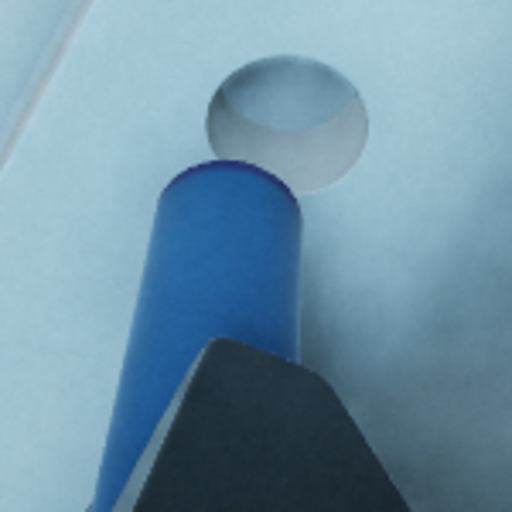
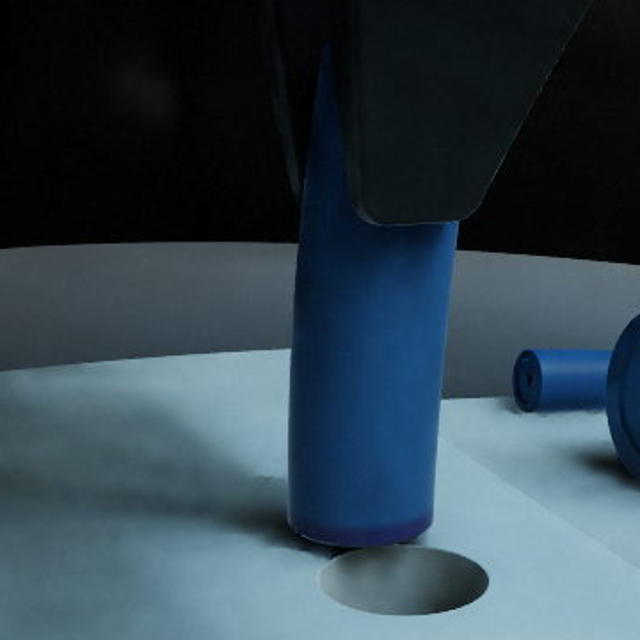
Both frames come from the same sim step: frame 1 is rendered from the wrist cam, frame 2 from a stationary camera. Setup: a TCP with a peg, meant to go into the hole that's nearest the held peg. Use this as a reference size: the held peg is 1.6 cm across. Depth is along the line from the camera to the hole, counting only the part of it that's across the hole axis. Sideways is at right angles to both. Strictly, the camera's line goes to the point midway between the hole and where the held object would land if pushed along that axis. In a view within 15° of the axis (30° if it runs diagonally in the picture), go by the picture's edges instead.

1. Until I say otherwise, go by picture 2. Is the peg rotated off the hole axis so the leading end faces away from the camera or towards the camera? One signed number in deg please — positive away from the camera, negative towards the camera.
-1

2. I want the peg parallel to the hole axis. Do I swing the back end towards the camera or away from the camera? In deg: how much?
towards, 1 degree

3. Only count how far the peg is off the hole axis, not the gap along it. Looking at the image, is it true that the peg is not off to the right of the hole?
Yes

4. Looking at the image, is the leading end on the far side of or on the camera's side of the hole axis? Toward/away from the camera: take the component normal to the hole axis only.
far side

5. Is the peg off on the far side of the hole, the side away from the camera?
Yes

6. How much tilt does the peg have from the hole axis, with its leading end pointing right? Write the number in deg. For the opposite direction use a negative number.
0
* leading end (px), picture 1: [228, 219]
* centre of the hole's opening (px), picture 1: [286, 128]
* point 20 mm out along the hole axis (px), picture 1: [282, 241]
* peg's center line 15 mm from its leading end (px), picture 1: [218, 309]
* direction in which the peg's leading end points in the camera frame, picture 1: [0.11, -0.47, 0.87]
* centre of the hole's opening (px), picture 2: [403, 576]
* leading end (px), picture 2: [360, 522]
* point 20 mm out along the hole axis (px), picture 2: [413, 371]
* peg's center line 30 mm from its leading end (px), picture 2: [378, 236]
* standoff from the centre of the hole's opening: 0.0012 m
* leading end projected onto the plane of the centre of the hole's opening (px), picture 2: [360, 532]
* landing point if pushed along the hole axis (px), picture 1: [229, 213]
